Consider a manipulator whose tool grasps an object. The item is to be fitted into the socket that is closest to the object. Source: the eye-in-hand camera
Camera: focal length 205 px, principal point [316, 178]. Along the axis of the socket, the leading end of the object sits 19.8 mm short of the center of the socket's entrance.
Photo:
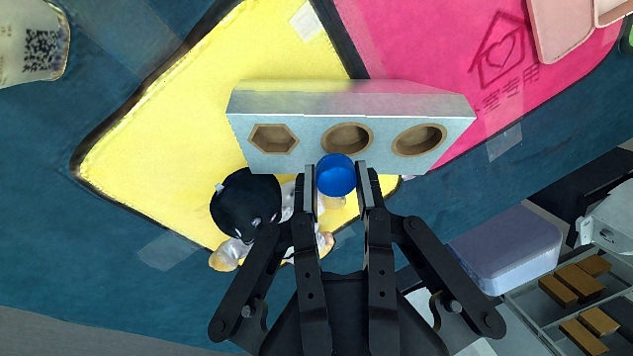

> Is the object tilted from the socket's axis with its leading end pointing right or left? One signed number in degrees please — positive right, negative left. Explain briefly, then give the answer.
Leading end at [334, 169]
10 mm back along its center line: [335, 177]
If it were straight, that would be at [335, 180]
The difference has a component of 0.3 px right
At about 1.36 px/mm, that's 0.3 / 1.36 = 0.2 mm
Its rear end leans asin(0.2 / 10) = 1° that way, so its leading end points left
So: -1
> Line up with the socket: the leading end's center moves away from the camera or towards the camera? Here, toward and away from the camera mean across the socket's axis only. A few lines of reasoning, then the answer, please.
Leading end at [334, 169], socket at [346, 141]
Gap along the axis ≈ 19.8 mm
Pushed straight in, it lands at [333, 148]
Its miss has a component of 5.7 px away from the camera
Scale that way ≈ 0.8 px/mm
Offset = 5.7 / 0.8 = 7.1 mm
So: Towards
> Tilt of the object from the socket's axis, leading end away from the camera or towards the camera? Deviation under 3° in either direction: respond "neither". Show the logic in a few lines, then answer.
If it were straight, the object would be seen about 57° from end-on
It's seen about 38° from end-on
Its rear end leans 57 - 38 = 19° towards the camera, so its leading end points away from the camera
So: Away
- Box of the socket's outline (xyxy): [324, 125, 369, 154]
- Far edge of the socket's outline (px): [347, 154]
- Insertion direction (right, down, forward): [-0.02, -0.86, 0.51]
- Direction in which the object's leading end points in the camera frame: [0.02, -0.65, 0.76]
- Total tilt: 19°
